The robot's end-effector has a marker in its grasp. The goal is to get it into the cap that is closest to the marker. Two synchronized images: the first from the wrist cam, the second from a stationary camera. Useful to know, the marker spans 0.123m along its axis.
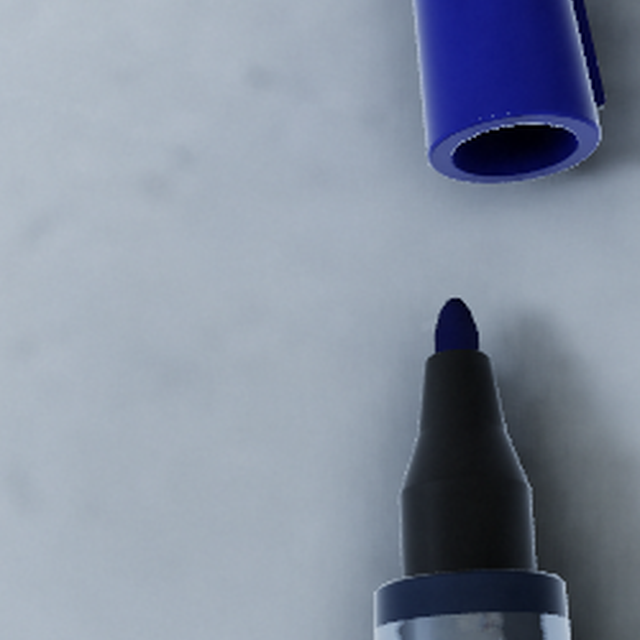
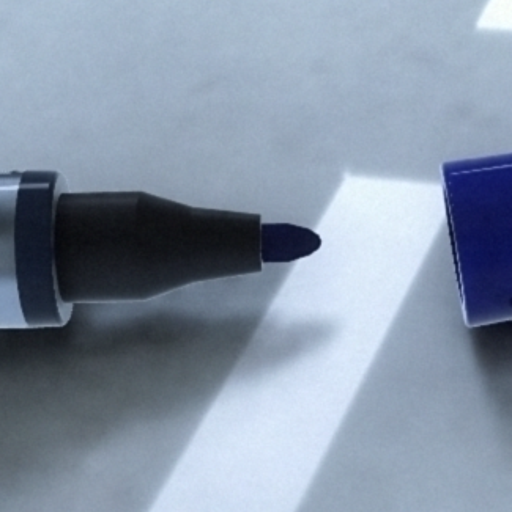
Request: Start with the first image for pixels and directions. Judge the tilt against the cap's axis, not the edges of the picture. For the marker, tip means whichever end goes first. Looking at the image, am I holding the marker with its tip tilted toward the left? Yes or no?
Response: No
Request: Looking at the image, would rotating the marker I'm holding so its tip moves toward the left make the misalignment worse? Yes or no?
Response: No
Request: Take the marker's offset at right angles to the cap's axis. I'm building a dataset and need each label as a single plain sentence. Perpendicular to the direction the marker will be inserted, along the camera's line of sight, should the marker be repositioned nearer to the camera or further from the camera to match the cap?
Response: It should be repositioned nearer to the camera.
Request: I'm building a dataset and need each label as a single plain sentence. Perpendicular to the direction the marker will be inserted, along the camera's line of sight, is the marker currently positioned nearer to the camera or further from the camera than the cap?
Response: It is positioned further from the camera.
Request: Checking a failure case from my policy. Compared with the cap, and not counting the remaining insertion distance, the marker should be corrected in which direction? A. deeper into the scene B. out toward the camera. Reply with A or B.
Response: B
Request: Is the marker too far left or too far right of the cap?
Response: left
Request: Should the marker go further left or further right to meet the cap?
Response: right
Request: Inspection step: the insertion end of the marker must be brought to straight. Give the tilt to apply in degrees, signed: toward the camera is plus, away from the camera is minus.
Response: 7°
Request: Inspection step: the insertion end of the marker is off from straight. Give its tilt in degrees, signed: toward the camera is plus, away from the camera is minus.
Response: -7°
